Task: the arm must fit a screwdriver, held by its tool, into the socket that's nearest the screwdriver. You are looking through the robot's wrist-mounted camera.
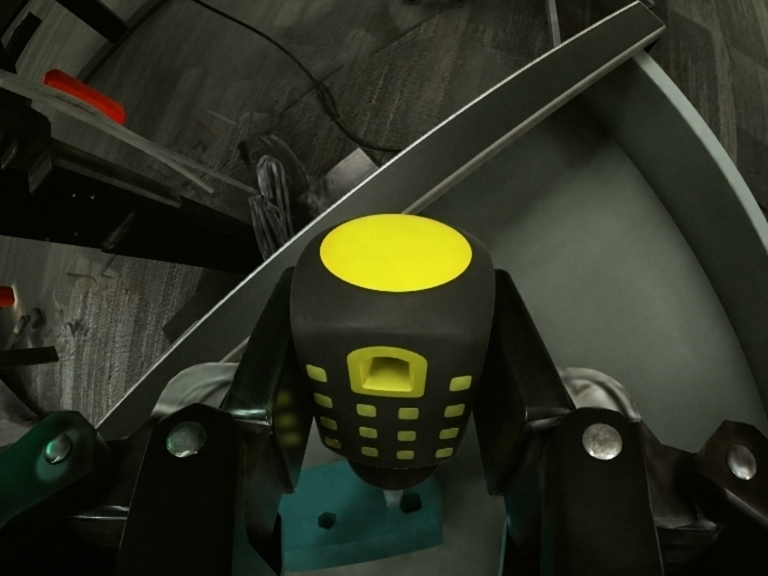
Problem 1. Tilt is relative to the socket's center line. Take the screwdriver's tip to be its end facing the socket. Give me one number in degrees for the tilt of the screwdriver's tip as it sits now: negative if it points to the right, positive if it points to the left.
+8.2°
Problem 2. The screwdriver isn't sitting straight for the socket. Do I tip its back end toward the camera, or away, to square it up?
Away
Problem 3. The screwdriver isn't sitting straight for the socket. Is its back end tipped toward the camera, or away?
Toward
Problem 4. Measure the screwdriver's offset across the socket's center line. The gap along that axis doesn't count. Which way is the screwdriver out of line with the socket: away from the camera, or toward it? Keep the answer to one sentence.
It is out of line toward the camera.
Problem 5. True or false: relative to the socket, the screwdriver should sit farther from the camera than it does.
True
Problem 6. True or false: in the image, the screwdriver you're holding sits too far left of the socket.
True
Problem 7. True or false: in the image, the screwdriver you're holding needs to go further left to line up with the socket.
False
